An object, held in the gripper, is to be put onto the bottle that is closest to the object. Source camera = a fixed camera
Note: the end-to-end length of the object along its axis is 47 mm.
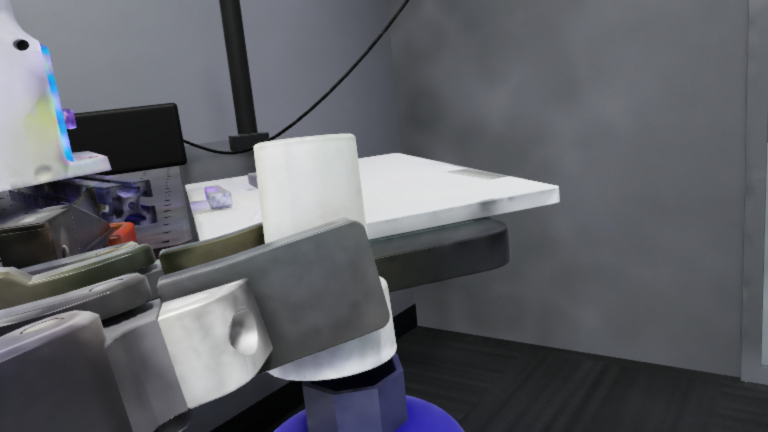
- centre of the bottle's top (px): (351, 368)
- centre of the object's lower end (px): (331, 356)
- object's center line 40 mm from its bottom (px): (309, 172)
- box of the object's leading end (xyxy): [264, 335, 396, 381]
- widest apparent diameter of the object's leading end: 133 px
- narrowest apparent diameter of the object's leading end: 42 px
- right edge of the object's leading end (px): (397, 347)
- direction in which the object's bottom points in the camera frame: [0.11, 0.99, 0.09]
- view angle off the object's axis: 72.3°
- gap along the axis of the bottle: 4 mm
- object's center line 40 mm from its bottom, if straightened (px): (308, 173)
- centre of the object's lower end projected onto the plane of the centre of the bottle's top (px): (333, 373)
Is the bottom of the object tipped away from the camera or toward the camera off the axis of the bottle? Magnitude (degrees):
toward, 6.1°
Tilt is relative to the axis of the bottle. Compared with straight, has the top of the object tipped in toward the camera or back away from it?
It has tipped 6.1 degrees back away from the camera.
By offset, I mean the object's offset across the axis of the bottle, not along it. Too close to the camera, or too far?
Too close.
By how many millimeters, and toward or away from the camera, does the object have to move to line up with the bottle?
1 mm away from the camera.
